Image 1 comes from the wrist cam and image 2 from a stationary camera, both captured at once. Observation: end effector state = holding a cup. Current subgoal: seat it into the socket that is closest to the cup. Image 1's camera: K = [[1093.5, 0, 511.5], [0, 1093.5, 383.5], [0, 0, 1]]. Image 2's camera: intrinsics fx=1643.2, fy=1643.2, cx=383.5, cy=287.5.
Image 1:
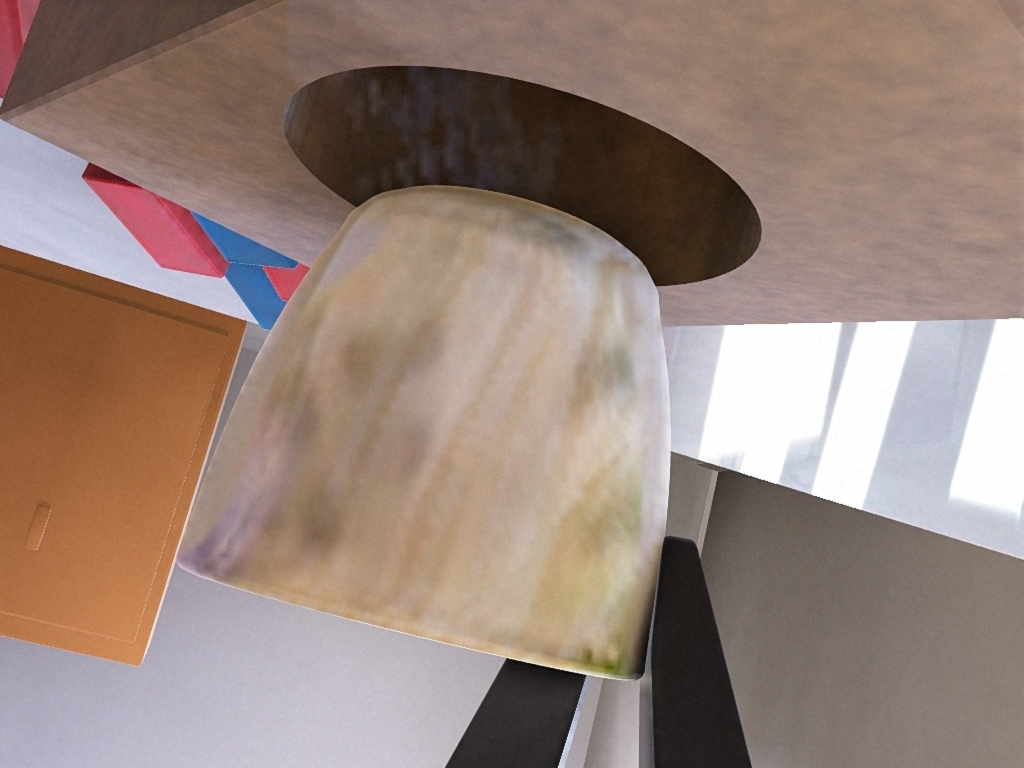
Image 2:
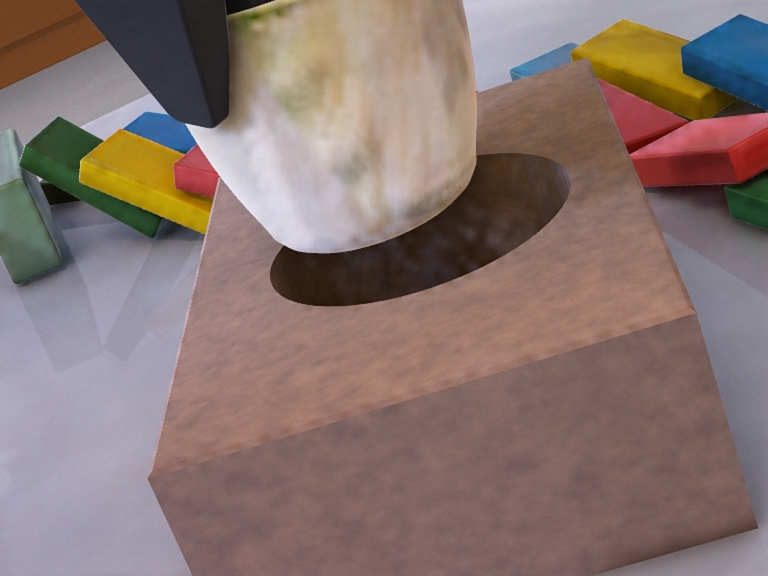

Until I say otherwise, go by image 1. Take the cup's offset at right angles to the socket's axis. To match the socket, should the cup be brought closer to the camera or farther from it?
Closer
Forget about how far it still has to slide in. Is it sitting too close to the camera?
No
